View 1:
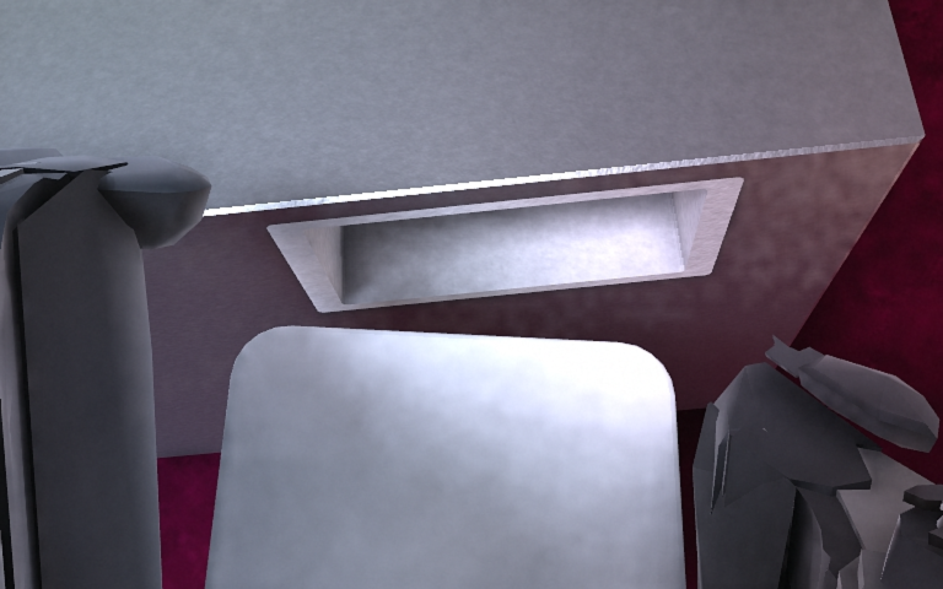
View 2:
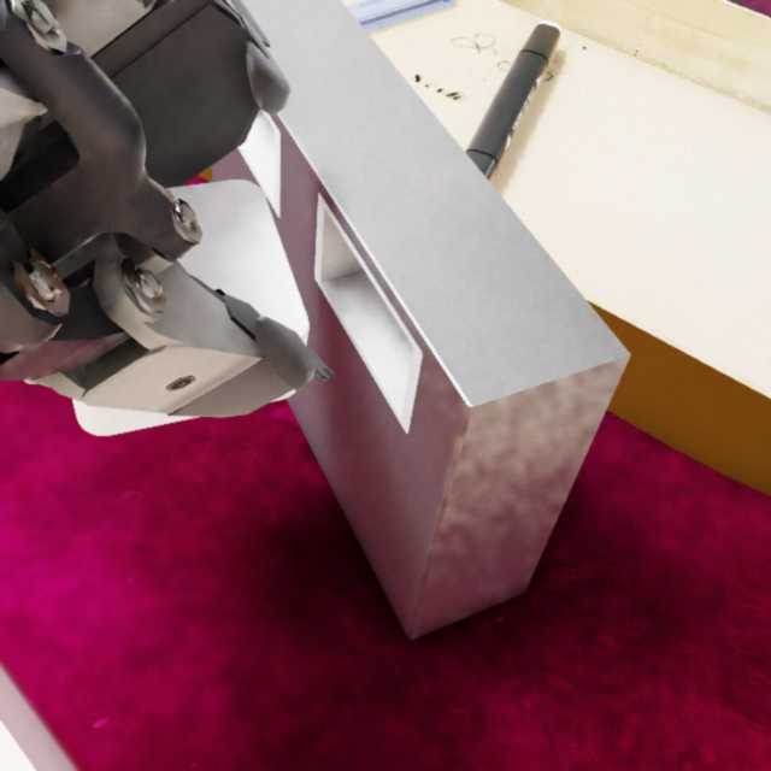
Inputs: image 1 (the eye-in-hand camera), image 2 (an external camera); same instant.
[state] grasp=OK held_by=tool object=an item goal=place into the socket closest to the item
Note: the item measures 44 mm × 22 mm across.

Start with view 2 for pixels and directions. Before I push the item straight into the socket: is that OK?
No. Swing the item's back end 5 degrees toward the bottom of the picture and 3 degrees toward the viewer, pivoting on its leading end. Roll it 9 degrees anticlockwise, as seen from its back end. Move the item 10 mm toward the bottom of the picture. Then push it straight in.
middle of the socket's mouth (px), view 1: (508, 252)
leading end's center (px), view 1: (451, 367)
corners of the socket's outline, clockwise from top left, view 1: (301, 229), (708, 188), (684, 271), (343, 305)
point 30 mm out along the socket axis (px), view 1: (531, 497)
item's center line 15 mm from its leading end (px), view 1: (446, 503)
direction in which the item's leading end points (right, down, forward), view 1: [0.02, -0.92, 0.39]
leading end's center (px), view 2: (282, 285)
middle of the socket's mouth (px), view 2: (362, 311)
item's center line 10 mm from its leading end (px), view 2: (237, 292)
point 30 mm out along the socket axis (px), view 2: (234, 346)
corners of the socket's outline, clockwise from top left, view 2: (324, 207), (413, 346), (401, 418), (320, 282)
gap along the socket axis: 16 mm
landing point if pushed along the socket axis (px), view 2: (350, 267)
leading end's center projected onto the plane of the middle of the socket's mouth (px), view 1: (442, 234)
